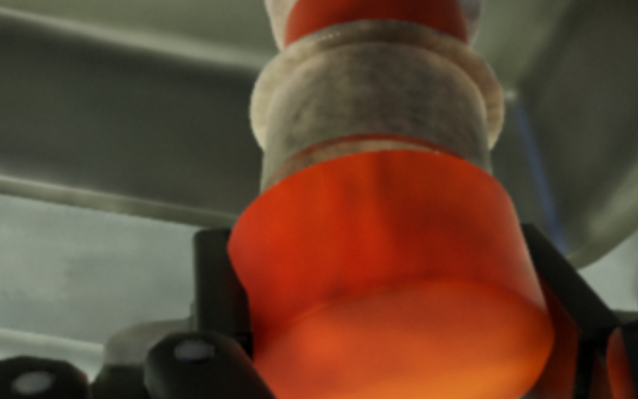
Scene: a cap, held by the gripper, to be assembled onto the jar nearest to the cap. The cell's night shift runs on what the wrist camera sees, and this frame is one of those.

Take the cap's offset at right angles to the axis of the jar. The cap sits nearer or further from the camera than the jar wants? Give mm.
Nearer, 8.9 mm.
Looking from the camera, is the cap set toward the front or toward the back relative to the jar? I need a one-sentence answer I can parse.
It is set toward the front.
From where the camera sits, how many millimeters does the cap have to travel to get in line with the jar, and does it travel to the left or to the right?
1.0 mm, to the right
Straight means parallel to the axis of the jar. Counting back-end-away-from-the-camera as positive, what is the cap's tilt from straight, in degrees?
2 degrees
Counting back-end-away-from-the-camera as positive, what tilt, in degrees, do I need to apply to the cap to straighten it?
-2 degrees
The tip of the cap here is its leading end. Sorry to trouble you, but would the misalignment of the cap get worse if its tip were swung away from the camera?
No
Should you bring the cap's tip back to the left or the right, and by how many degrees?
The right, 9°
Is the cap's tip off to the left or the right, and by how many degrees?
The left, 9°
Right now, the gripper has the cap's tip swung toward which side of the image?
Left
